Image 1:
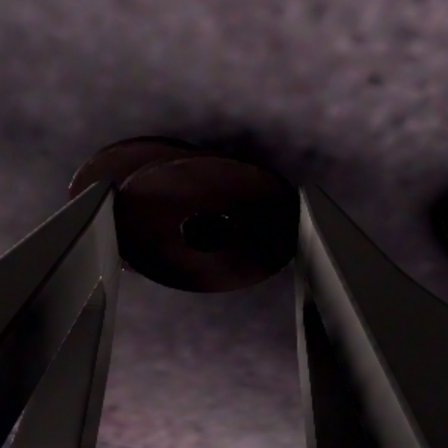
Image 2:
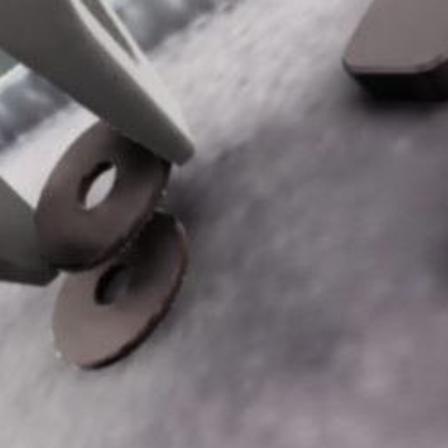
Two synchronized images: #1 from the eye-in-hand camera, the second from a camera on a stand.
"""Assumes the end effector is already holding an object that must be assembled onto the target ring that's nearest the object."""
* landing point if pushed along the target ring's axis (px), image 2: [146, 224]
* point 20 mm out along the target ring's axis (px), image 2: [21, 218]
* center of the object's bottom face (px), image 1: [208, 222]
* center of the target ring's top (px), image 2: [112, 283]
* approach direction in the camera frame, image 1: [-0.06, -0.55, 0.83]
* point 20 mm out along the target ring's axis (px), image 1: [143, 305]
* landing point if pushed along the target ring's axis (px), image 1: [209, 181]
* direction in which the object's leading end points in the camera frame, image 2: [0.64, 0.47, 0.60]

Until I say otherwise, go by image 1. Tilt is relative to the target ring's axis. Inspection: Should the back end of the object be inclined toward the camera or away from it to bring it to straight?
The back end should be inclined 5° toward the camera.

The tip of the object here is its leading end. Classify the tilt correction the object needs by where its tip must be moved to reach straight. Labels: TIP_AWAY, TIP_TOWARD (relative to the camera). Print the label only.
TIP_AWAY
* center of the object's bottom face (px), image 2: [104, 191]
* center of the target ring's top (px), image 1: [155, 214]

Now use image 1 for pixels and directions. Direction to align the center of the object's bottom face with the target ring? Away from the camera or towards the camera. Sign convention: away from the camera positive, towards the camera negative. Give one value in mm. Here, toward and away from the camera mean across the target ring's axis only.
7.8

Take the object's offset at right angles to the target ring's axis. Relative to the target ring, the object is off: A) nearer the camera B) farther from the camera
A
